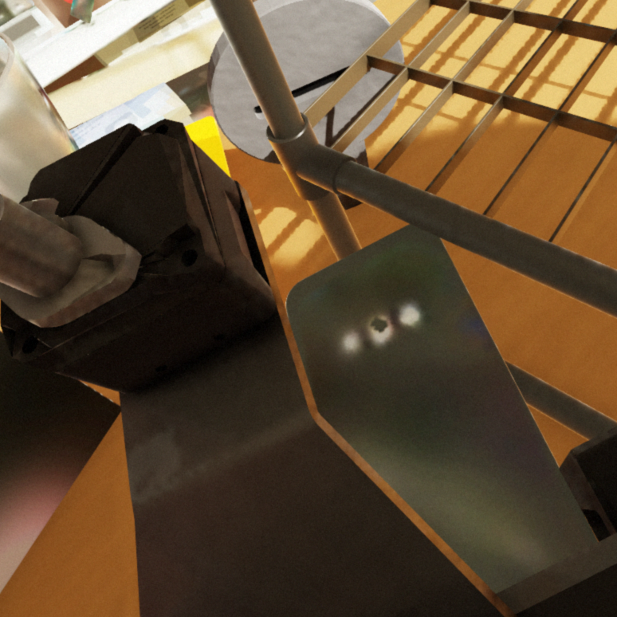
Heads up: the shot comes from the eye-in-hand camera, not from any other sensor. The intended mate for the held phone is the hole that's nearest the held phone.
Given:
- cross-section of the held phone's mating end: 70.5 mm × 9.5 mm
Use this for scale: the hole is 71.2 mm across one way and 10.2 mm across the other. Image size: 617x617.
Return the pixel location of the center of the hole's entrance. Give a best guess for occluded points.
(312, 89)
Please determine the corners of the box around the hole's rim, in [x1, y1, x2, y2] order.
[252, 58, 371, 120]
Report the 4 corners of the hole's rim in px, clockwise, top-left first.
(252, 108), (367, 58), (371, 71), (259, 120)
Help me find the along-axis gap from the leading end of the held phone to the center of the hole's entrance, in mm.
120
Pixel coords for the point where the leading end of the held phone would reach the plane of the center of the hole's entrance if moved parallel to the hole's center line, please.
(288, 98)
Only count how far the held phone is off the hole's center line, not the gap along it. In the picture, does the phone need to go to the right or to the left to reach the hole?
It needs to go to the right.
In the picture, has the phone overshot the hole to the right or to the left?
It has overshot to the left.
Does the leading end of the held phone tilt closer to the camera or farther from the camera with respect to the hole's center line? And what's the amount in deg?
8 degrees farther
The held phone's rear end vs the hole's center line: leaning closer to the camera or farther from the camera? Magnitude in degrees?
8 degrees closer
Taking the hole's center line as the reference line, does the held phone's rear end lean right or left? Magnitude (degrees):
3 degrees left
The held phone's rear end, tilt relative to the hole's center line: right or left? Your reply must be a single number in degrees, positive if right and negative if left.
-3
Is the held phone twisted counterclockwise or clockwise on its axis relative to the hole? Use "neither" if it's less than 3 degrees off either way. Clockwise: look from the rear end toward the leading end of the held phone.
counterclockwise
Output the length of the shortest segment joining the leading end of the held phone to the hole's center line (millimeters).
15
